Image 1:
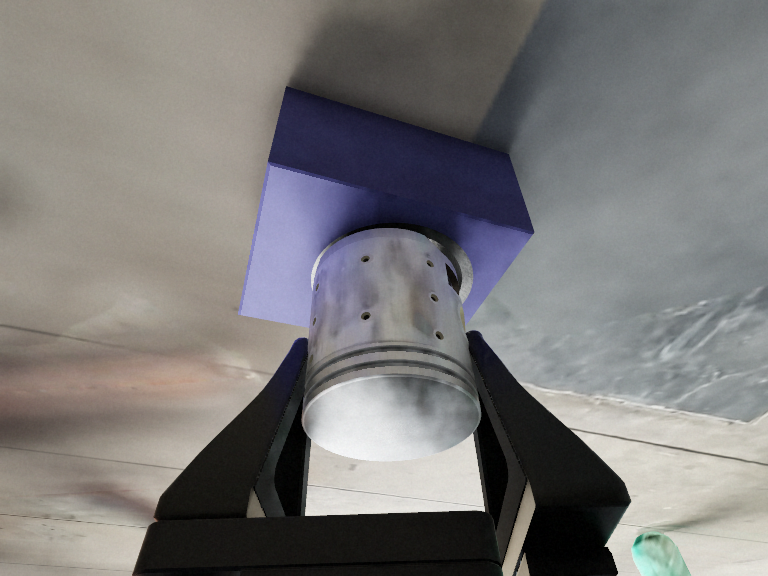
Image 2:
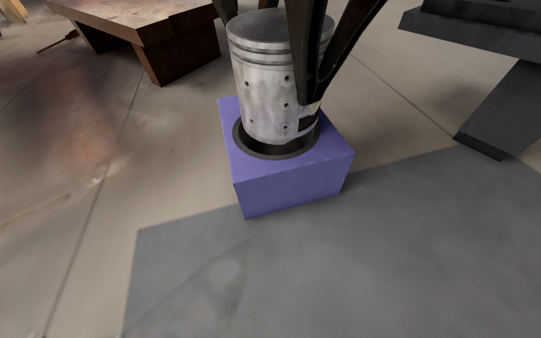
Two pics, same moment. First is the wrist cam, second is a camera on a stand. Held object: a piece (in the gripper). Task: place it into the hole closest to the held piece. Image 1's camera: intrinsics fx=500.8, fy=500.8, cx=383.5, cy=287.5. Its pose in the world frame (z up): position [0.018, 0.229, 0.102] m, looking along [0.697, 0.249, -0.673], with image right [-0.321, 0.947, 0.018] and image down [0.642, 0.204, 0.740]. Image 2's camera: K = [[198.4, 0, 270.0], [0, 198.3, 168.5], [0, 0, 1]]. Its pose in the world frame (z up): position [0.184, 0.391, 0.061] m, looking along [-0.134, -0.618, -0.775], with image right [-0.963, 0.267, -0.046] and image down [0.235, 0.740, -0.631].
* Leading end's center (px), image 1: (385, 282)
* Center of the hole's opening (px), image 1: (392, 284)
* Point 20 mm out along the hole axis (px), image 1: (393, 324)
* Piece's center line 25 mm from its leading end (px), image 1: (387, 334)
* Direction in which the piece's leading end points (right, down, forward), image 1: [-0.03, -0.74, 0.68]
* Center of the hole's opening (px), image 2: (275, 127)
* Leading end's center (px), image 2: (279, 118)
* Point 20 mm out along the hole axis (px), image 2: (274, 103)
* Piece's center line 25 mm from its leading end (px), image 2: (279, 86)
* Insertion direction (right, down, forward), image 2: [0.05, 0.63, 0.77]
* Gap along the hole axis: 3.8 mm
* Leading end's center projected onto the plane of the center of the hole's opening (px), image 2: (279, 123)
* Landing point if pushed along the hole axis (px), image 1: (385, 275)
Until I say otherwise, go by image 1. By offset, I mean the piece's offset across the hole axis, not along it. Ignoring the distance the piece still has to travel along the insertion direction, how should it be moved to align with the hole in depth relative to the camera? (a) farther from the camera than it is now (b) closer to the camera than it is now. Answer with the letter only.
a
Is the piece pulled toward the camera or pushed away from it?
pulled
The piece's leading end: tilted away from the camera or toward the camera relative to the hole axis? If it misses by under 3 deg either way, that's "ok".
ok
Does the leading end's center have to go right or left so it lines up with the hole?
Right
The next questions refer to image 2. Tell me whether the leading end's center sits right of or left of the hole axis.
Right
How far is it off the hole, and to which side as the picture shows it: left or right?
3.0 mm to the right
